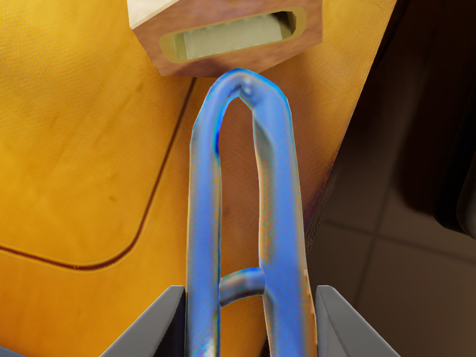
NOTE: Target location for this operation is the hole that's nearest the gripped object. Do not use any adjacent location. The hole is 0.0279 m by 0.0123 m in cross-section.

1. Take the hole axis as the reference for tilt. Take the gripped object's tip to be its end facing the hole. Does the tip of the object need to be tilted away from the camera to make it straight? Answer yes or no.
yes
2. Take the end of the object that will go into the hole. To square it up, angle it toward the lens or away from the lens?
Away from the lens
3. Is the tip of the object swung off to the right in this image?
Yes.
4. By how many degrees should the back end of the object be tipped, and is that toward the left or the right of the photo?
8°, toward the right.
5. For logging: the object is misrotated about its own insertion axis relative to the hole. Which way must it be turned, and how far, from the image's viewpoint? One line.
counterclockwise 8 degrees
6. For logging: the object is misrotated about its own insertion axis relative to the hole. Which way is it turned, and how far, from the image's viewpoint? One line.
clockwise 8 degrees
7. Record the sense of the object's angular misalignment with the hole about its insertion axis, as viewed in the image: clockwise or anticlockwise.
clockwise
